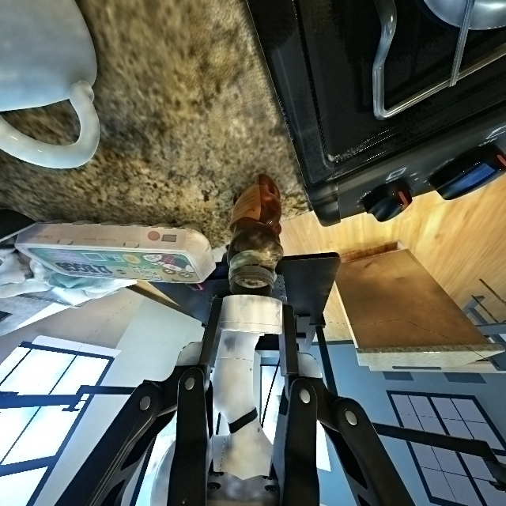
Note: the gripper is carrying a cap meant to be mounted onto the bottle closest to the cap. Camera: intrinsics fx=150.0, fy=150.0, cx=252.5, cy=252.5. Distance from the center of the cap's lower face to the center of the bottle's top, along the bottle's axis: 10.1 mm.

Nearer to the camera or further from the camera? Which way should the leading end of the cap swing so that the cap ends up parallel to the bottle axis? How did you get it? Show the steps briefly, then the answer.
Leading end at [252, 301]
10 mm back along its center line: [251, 316]
If it were straight, that would be at [251, 315]
The difference has a component of 1.3 px further from the camera
At about 0.53 px/mm, that's 1.3 / 0.53 = 2.5 mm
Its back end leans asin(2.5 / 10) = 14° that way, so its leading end points nearer to the camera
Final answer: further

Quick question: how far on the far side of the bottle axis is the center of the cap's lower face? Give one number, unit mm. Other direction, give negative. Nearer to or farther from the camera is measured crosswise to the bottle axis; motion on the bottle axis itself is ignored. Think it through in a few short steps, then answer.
Leading end at [252, 301], bottle at [251, 290]
Gap along the axis ≈ 10.1 mm
Pushed straight on, it lands at [253, 288]
Its miss has a component of 2.0 px nearer to the camera
Scale that way ≈ 0.65 px/mm
Offset = 2.0 / 0.65 = 3.1 mm
Final answer: -3.1

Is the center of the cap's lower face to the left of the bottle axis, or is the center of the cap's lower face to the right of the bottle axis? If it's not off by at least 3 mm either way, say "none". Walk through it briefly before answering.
Leading end at [252, 301], bottle at [251, 290]
Gap along the axis ≈ 10.1 mm
Pushed straight on, it lands at [253, 288]
Its miss has a component of 2.0 px to the right
Scale that way ≈ 1.33 px/mm
Offset = 2.0 / 1.33 = 1.5 mm
Final answer: none
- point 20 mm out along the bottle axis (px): [249, 317]
